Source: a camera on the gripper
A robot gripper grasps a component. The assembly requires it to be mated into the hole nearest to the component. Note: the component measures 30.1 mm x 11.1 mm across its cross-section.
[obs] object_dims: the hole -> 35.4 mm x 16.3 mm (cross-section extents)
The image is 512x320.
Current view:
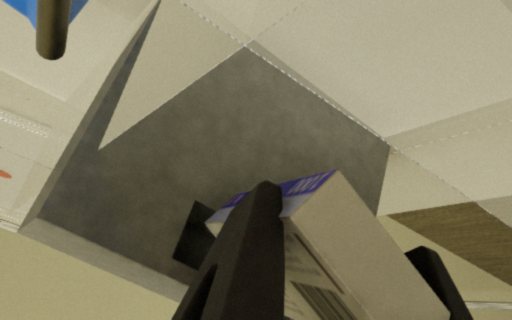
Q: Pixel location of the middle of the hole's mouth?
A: (238, 256)

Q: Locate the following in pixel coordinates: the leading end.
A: (257, 253)

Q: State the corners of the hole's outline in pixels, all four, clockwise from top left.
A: (195, 199), (295, 254), (280, 309), (171, 258)

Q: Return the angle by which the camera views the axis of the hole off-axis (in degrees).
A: 32°

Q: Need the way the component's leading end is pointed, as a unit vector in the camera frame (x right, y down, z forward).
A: [-0.33, 0.14, 0.93]

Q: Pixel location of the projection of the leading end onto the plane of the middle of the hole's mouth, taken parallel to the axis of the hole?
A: (239, 256)

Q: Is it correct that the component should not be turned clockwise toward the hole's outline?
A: Yes

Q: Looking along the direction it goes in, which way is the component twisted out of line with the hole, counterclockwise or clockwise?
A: It's twisted 24° clockwise out of line.

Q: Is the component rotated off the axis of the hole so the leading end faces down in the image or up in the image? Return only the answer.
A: up

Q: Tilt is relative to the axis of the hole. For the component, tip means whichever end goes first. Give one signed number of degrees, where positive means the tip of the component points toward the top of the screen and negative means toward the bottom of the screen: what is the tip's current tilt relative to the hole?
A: 5

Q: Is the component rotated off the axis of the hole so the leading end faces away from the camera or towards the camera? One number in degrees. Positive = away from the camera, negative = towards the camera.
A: 15

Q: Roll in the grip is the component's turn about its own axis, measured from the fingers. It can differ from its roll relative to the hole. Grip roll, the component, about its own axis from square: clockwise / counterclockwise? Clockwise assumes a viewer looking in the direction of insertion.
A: clockwise

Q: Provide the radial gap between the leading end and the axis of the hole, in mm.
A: 0.2 mm
